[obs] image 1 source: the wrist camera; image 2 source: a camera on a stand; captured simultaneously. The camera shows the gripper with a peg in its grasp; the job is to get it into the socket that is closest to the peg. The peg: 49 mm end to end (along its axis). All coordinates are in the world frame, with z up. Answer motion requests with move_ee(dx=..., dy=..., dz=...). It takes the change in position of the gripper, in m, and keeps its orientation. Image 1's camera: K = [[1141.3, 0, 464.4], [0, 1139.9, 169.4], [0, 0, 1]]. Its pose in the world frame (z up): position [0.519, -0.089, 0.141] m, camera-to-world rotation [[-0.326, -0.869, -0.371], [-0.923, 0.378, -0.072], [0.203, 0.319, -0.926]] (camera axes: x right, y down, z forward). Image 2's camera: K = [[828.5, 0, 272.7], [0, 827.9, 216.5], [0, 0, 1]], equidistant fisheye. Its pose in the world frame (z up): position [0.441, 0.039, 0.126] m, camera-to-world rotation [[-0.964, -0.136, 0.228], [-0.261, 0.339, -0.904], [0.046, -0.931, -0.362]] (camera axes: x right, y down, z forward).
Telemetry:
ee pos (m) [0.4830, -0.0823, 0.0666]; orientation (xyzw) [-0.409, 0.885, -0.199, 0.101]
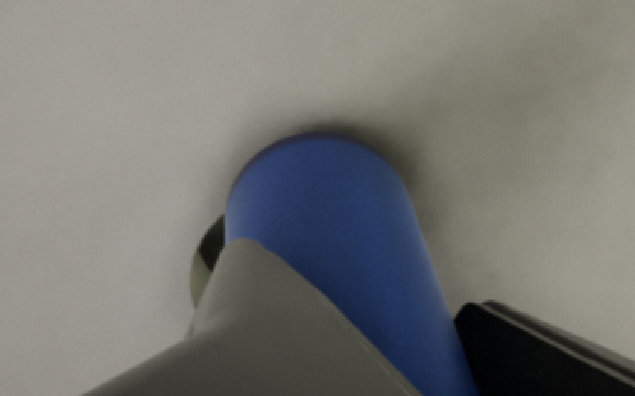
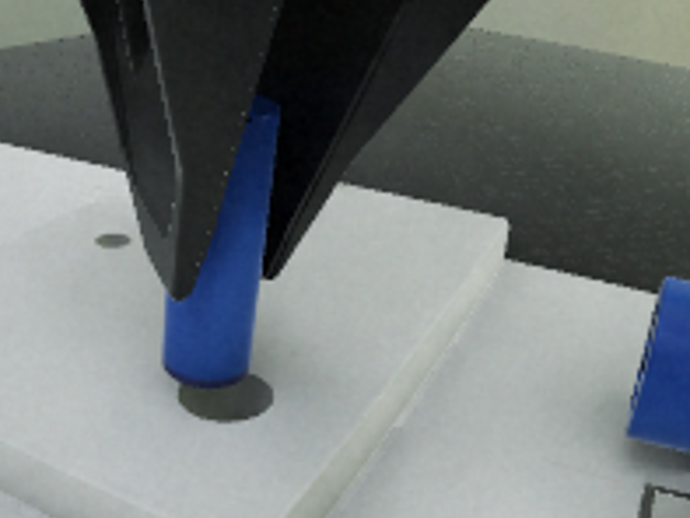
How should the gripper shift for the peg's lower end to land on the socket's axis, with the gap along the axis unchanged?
move_ee(dx=-0.0055, dy=0.0051, dz=0.0000)

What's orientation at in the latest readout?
[-0.409, 0.885, -0.199, 0.101]
